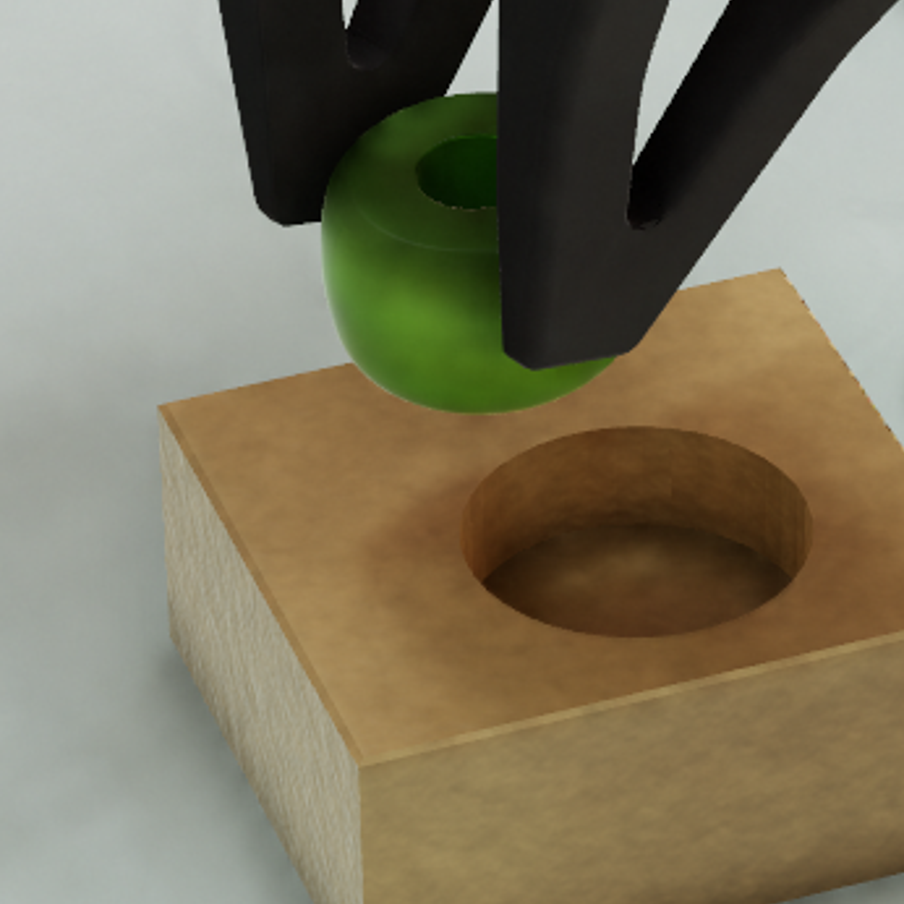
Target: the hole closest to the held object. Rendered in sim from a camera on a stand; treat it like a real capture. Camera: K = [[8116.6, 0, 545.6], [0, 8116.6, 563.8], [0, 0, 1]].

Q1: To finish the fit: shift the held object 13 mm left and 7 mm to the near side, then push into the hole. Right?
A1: No. That move goes the wrong way. Tilt the held object's top 2 degrees right and 4 degrees to the far side, pivoting on its leading end. Move the held object 13 mm right and 7 mm to the near side. Then guide it straight in.

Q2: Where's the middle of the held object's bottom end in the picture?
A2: (489,333)

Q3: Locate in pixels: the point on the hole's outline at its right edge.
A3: (813,527)

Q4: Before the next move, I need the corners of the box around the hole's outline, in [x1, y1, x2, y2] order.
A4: [460, 426, 812, 637]

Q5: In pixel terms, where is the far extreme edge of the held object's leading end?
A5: (488,244)

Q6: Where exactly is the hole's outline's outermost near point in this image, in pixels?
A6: (639,637)

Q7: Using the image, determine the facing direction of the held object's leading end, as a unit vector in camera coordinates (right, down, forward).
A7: [0.06, 0.76, 0.65]

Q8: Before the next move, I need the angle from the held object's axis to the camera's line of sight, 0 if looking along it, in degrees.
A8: 51

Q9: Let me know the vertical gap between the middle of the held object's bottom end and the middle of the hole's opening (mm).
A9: 17

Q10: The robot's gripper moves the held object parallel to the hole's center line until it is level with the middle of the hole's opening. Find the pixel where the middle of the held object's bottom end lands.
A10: (492,486)

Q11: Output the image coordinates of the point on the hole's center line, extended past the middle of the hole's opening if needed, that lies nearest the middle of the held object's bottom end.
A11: (634,377)

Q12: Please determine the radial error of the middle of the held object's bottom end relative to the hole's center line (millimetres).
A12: 15
